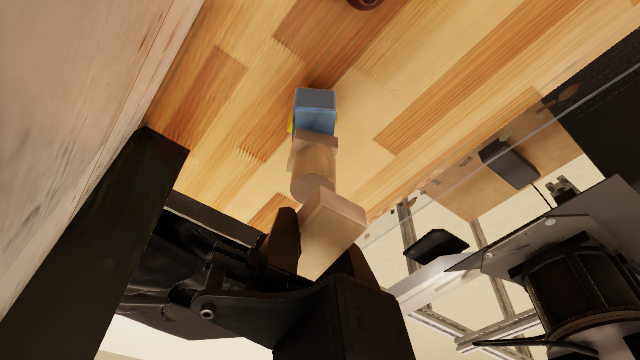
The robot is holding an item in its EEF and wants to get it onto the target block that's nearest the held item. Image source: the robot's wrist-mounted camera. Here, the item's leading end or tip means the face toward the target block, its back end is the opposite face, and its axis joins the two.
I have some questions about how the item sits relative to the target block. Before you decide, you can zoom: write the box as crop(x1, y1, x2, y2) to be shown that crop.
crop(230, 160, 400, 330)
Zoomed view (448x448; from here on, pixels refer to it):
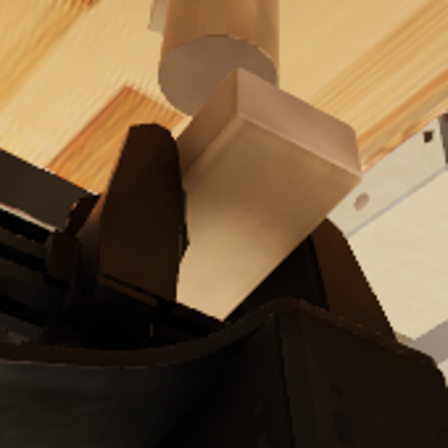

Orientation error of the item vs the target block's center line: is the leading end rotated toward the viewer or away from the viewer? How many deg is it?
7° away

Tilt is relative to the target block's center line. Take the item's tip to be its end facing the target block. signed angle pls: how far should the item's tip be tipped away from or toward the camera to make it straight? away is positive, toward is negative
-7°

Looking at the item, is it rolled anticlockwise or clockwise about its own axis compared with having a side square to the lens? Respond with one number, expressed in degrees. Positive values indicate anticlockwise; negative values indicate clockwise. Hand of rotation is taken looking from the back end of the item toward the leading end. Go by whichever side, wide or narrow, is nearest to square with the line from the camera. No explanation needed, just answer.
-31

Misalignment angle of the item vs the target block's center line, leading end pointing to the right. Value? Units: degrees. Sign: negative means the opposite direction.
-1

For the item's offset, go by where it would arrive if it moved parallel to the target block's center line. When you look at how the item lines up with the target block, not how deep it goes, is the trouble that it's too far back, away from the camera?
No

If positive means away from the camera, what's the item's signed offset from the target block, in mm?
-4 mm

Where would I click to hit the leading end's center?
[212, 191]

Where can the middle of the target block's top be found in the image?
[218, 81]

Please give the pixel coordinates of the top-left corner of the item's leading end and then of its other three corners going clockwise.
[235, 61], [358, 126], [193, 298], [81, 250]

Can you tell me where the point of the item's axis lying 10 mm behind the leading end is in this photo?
[211, 226]

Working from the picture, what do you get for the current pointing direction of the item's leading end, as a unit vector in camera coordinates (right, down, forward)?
[0.00, -0.58, 0.81]

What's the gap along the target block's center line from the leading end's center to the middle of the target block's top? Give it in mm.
36 mm

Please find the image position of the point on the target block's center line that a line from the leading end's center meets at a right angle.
[212, 202]

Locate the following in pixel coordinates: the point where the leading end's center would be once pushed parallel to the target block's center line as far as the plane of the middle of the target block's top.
[219, 70]
